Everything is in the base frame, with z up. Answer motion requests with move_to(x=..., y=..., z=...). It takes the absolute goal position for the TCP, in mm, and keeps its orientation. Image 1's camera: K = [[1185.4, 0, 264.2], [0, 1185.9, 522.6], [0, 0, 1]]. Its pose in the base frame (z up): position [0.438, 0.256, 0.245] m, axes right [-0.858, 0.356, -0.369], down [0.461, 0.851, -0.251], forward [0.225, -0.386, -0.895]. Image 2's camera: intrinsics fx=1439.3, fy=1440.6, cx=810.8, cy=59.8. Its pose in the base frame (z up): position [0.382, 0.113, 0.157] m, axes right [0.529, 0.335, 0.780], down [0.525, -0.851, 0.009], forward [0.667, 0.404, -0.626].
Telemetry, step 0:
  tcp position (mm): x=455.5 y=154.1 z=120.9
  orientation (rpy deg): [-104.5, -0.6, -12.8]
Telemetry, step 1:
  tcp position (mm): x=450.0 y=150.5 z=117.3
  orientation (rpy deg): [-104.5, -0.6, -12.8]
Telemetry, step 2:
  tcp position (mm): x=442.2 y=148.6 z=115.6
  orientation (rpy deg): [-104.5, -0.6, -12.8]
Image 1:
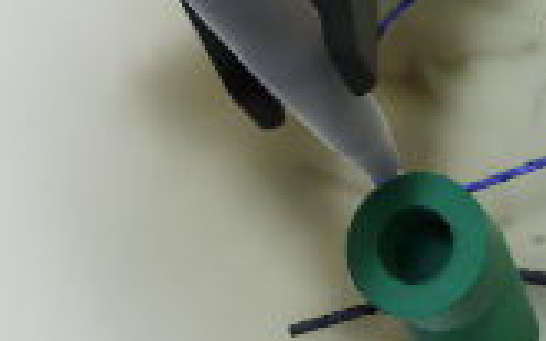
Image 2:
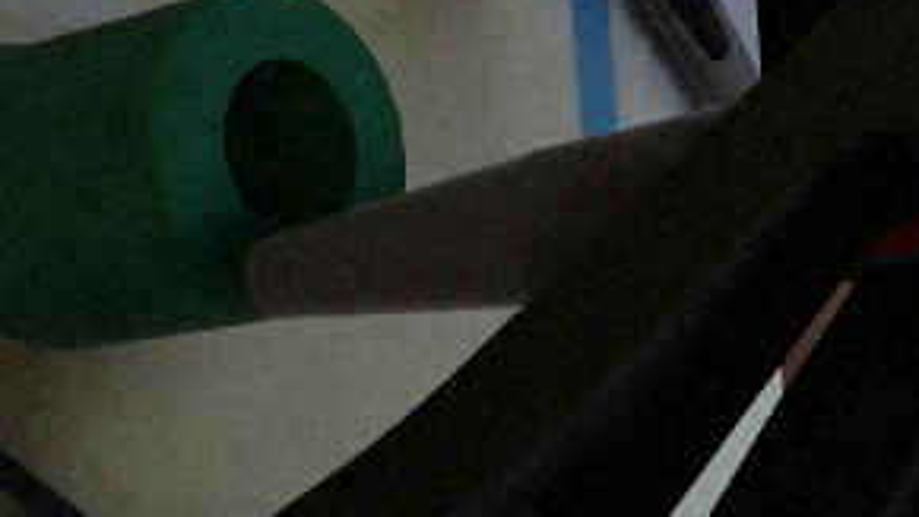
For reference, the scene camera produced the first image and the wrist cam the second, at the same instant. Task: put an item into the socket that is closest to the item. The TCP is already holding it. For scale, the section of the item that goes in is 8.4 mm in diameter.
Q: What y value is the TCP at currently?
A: 148.6
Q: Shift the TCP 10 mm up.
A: move_to(x=442.2, y=148.6, z=125.6)
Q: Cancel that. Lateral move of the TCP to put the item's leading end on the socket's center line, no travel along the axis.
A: move_to(x=444.9, y=161.6, z=111.1)
